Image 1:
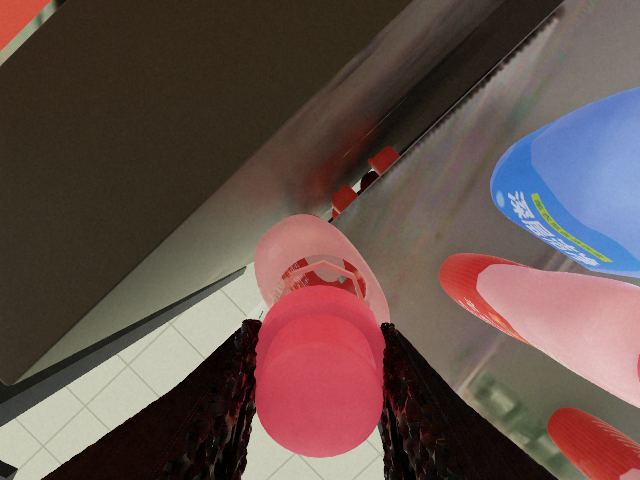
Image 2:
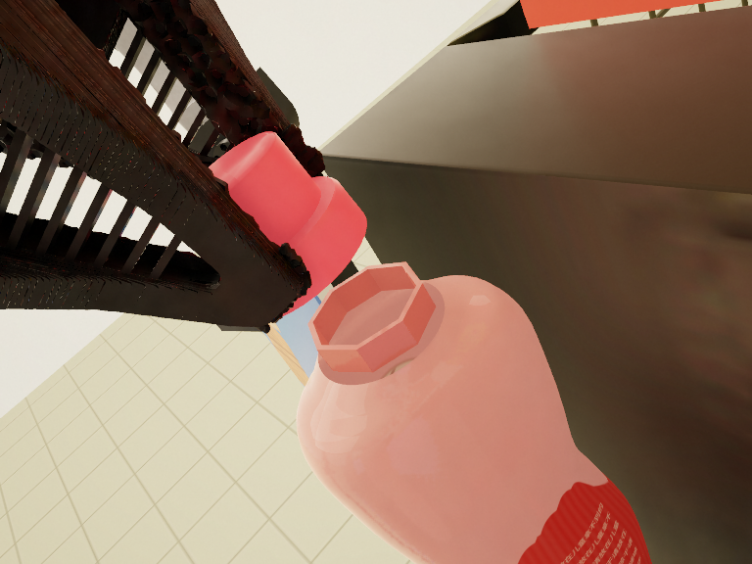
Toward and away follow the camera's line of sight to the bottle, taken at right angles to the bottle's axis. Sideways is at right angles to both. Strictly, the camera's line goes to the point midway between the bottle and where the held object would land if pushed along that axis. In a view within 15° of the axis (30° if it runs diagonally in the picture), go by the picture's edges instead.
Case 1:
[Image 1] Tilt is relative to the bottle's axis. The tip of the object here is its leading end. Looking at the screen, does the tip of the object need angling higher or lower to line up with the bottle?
Lower
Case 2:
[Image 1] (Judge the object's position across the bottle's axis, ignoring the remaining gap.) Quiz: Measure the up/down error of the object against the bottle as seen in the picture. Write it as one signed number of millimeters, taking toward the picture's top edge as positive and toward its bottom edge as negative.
-7 mm
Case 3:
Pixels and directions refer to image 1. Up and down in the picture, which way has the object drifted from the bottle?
Down
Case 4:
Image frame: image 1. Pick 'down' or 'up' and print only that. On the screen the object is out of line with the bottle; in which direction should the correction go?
up
